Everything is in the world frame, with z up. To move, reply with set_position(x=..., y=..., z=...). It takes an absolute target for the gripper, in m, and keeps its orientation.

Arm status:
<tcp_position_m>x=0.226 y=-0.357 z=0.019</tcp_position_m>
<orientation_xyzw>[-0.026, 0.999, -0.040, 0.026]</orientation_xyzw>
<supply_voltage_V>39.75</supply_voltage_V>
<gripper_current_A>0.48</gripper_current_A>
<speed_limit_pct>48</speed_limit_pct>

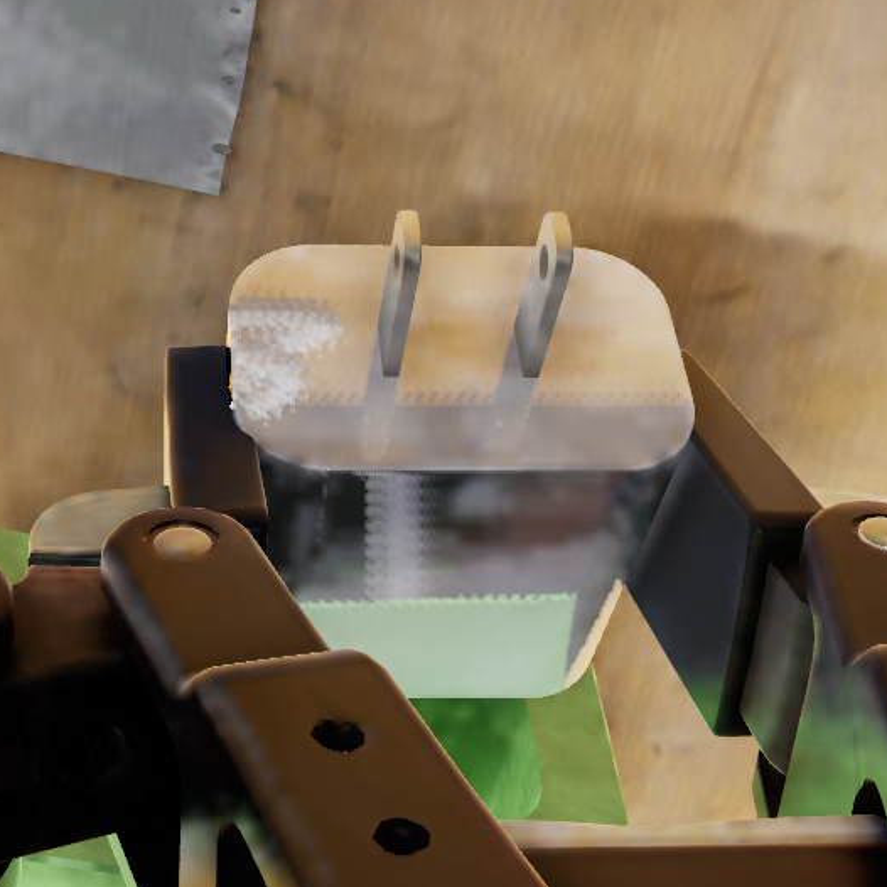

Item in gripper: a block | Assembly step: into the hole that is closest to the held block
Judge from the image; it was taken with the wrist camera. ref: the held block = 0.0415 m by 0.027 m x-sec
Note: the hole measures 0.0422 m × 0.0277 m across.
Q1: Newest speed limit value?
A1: 48%
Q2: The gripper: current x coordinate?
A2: 0.226
